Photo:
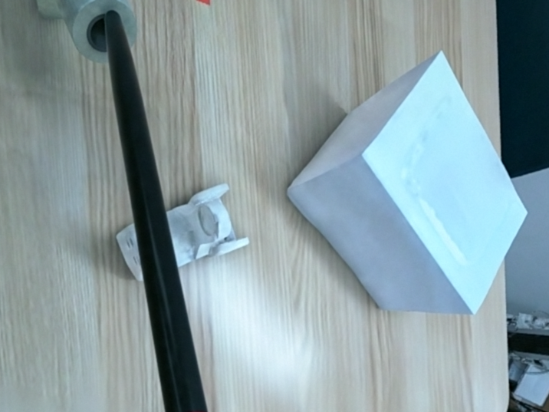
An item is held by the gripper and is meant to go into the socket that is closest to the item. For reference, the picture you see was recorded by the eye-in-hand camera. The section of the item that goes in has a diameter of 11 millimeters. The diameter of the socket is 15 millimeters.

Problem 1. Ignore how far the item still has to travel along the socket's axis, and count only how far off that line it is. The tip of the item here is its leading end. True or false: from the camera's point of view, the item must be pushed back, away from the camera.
True
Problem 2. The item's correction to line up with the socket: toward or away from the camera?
Away
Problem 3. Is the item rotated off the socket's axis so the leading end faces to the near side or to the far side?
far side
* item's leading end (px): [112, 16]
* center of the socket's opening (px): [106, 34]
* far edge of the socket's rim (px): [112, 47]
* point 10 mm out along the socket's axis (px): [114, 52]
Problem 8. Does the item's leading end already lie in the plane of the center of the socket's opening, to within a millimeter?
yes
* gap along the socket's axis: 0.05 cm
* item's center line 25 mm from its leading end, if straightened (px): [134, 65]
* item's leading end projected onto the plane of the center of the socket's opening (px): [112, 15]
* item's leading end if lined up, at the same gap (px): [106, 35]
